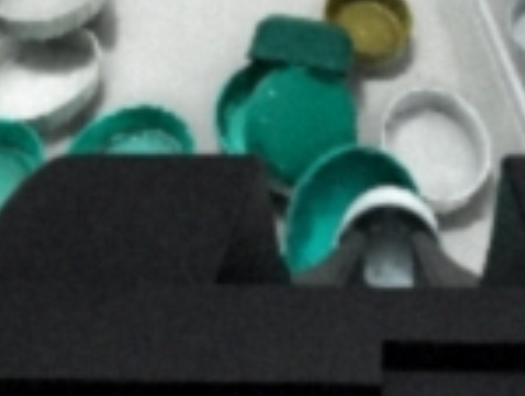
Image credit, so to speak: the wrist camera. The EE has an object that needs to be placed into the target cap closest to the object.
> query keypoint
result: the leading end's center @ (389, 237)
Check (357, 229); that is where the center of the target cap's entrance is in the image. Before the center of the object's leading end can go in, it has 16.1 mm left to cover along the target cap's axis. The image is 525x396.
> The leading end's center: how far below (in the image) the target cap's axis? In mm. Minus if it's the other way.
-2.4

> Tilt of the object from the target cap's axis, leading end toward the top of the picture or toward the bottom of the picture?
Up

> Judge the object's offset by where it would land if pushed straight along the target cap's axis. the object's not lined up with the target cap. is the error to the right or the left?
to the right

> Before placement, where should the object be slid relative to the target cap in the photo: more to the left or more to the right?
It should be slid more to the left.

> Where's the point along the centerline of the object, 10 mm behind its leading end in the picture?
(388, 263)

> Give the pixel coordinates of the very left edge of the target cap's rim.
(287, 234)

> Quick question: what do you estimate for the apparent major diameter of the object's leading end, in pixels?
108

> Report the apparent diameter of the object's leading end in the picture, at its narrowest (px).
99

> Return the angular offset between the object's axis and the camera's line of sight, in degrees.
31

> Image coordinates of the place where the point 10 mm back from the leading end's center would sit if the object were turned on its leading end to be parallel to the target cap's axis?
(399, 250)

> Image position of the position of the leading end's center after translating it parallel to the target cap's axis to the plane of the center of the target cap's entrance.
(376, 218)
